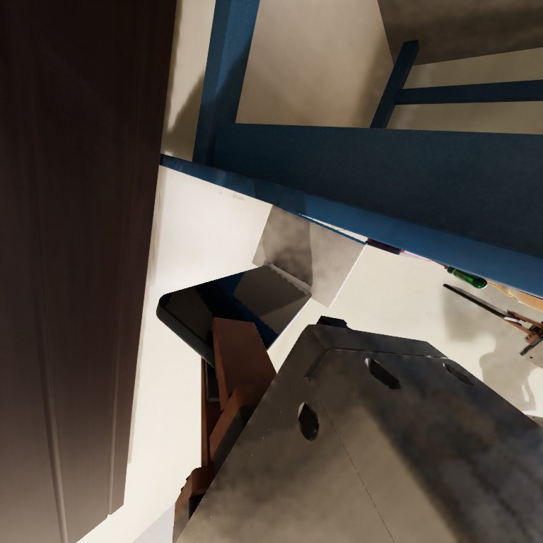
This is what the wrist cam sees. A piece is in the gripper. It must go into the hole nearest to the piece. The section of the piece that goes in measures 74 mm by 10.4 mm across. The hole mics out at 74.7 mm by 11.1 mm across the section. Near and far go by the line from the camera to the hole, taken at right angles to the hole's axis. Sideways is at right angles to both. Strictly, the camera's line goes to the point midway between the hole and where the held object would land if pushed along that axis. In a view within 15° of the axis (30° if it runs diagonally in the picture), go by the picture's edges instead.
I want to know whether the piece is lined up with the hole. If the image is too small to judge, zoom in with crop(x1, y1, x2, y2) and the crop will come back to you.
crop(130, 160, 390, 420)
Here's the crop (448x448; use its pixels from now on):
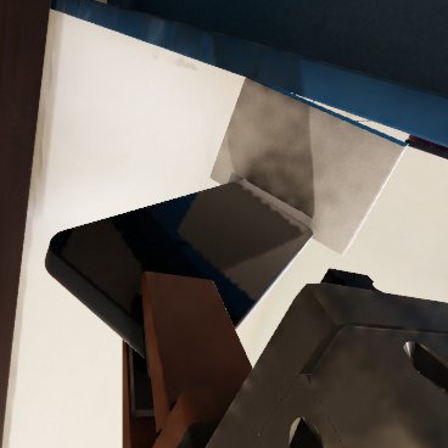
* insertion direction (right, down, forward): [0.47, -0.17, 0.87]
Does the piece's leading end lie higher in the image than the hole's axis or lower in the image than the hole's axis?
lower
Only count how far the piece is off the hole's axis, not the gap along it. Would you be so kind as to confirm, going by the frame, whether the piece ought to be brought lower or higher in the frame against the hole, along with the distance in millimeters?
Higher, 8.7 mm
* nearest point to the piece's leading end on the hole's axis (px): (266,200)
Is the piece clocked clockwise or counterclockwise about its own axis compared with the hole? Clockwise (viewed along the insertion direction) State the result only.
clockwise
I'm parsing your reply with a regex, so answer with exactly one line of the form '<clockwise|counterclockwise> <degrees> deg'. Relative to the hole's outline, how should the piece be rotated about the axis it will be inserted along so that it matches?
counterclockwise 3 deg
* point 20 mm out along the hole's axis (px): (256,204)
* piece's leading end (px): (271,210)
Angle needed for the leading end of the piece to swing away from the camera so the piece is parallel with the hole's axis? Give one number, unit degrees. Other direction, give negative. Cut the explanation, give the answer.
-4
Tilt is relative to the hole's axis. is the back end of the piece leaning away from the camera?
no
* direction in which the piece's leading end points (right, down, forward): [0.40, -0.15, 0.90]
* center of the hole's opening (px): (267,199)
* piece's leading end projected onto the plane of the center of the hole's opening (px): (273,209)
